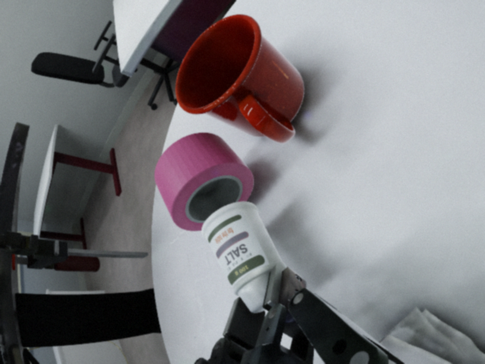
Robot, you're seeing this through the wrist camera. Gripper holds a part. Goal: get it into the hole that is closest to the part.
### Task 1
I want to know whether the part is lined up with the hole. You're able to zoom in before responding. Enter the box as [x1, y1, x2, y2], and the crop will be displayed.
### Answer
[140, 100, 340, 300]
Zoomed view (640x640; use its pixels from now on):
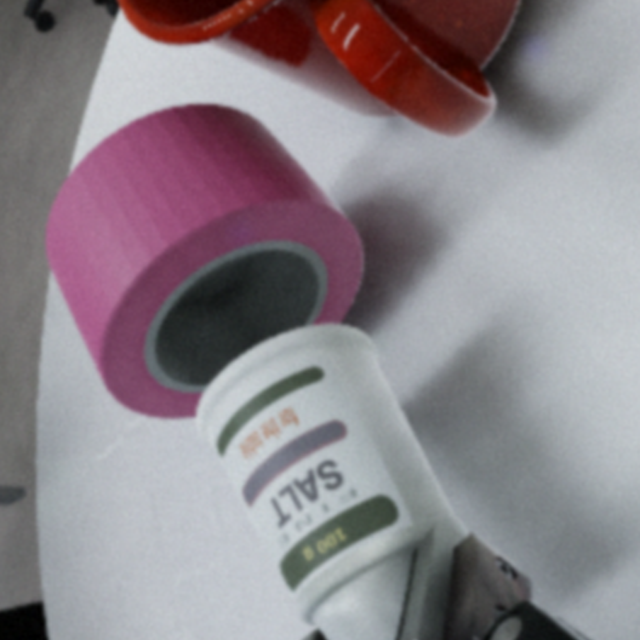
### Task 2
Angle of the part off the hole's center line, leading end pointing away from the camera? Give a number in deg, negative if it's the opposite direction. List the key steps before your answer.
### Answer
If it were straight, the part would be seen about 61° from end-on
It's seen about 62° from end-on
Its tail end leans 62 - 61 = 1° away from the camera, so its leading end points towards the camera
So: -1
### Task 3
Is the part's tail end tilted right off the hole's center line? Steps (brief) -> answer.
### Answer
Leading end at (285, 386)
50 mm back along its center line: (385, 574)
If it were straight, that would be at (407, 560)
The difference has a component of 26.1 px left
At about 4.91 px/mm, that's 26.1 / 4.91 = 5.3 mm
Its tail end leans asin(5.3 / 50) = 6° that way, so its leading end points right
So: no
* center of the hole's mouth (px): (239, 321)
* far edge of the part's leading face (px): (309, 420)
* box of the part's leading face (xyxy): [194, 321, 371, 442]
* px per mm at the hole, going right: 4.0
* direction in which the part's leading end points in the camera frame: [-0.43, -0.70, 0.57]
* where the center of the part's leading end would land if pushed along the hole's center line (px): (240, 319)
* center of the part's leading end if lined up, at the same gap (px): (284, 388)
